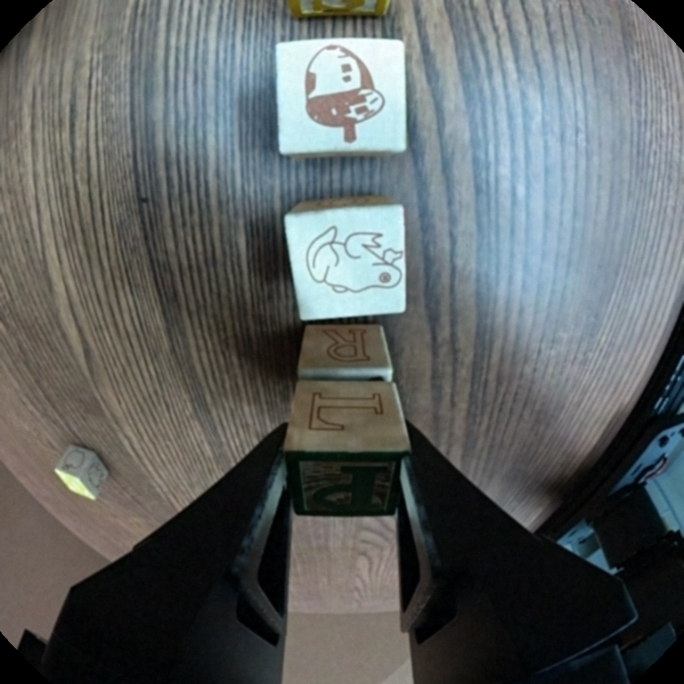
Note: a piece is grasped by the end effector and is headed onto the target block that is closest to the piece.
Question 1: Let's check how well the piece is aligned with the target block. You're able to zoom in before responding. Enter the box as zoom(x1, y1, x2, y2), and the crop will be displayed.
zoom(240, 340, 430, 530)
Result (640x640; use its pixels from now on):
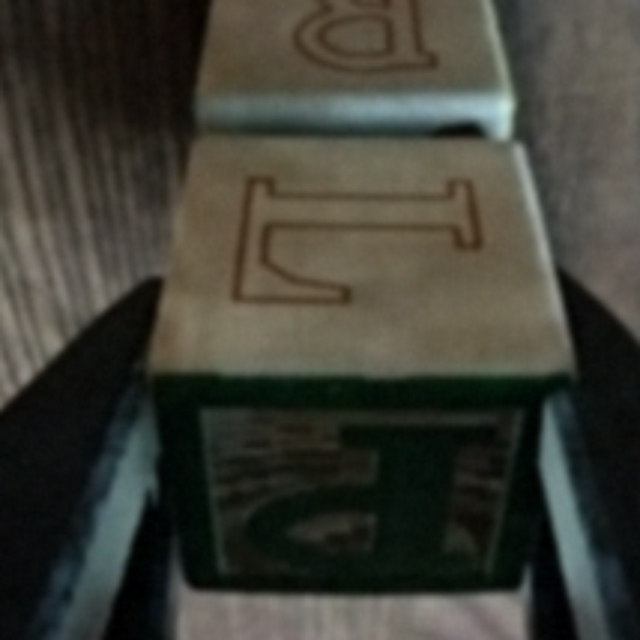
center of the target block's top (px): (353, 222)
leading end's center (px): (355, 258)
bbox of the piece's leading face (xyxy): [193, 128, 522, 362]
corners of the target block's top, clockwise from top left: (189, 102), (517, 100), (489, 318), (216, 319)
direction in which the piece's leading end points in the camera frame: [0.00, -0.45, 0.89]
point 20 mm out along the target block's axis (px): (355, 383)
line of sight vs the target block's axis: 44°
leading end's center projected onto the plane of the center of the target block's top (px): (355, 235)
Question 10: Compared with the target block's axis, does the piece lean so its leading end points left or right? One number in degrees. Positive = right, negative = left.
0
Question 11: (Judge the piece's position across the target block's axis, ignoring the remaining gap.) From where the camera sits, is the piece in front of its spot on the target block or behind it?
behind
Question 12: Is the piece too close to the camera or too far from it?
Too far
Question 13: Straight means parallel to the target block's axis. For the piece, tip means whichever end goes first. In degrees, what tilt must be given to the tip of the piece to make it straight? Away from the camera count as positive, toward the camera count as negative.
-5°
